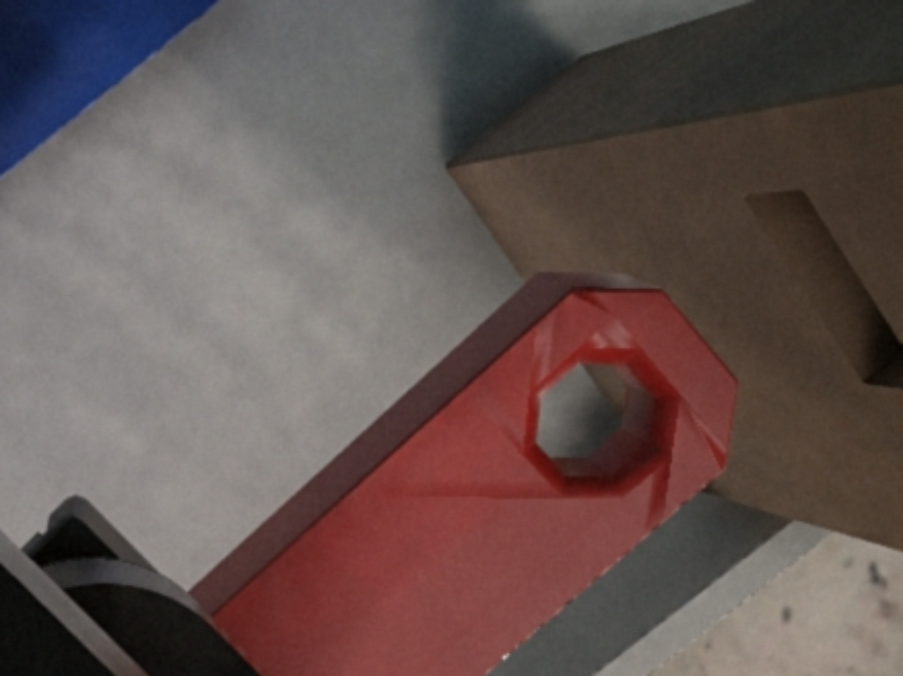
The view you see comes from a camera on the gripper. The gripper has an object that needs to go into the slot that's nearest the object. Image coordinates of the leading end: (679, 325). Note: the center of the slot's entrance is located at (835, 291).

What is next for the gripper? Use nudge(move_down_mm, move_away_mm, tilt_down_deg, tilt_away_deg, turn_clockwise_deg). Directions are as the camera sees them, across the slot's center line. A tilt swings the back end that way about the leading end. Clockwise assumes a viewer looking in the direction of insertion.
nudge(5.8, 15.3, -3, -9, -3)

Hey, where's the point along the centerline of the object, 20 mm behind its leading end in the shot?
(487, 495)

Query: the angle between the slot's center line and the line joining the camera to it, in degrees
68

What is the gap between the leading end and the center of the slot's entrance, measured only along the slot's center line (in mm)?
17.2

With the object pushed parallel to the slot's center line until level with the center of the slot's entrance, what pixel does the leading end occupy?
(853, 189)

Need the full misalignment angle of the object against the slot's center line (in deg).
10
